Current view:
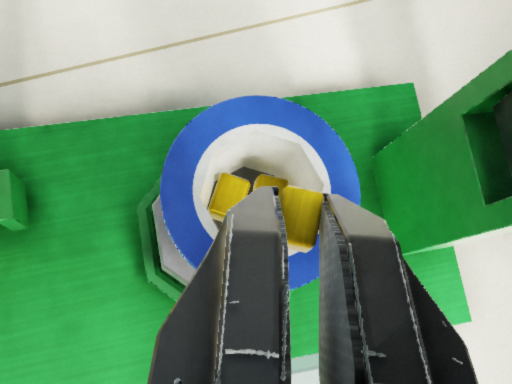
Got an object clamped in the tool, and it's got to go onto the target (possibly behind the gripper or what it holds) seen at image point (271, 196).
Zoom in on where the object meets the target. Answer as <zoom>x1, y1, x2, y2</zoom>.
<zoom>190, 120, 420, 350</zoom>
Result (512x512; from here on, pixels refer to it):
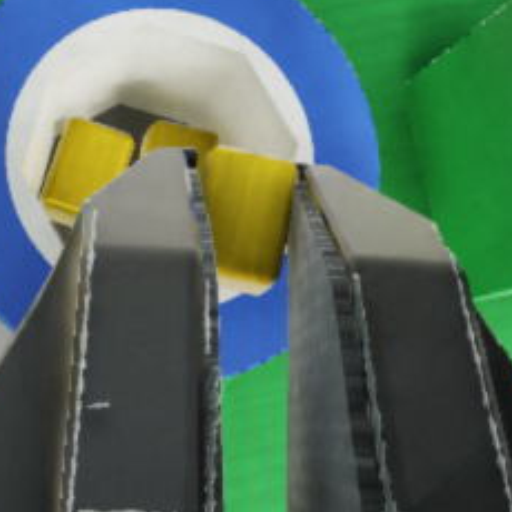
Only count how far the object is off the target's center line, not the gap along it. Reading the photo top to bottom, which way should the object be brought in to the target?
Toward the top
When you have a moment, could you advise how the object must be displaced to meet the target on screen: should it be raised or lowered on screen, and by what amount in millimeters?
Raised, 10.9 mm
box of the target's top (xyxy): [136, 115, 223, 225]
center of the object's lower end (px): (235, 229)
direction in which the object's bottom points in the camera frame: [-0.02, 0.23, 0.97]
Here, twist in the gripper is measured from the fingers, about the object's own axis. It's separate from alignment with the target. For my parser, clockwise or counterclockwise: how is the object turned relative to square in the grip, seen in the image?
clockwise
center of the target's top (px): (180, 170)
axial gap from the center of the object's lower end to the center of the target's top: 26.3 mm
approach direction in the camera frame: [-0.15, 0.21, 0.97]
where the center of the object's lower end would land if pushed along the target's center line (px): (182, 268)
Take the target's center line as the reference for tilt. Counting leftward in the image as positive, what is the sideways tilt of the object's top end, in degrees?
8°
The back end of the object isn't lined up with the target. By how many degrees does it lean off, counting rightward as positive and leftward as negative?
-8°
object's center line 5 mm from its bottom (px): (240, 219)
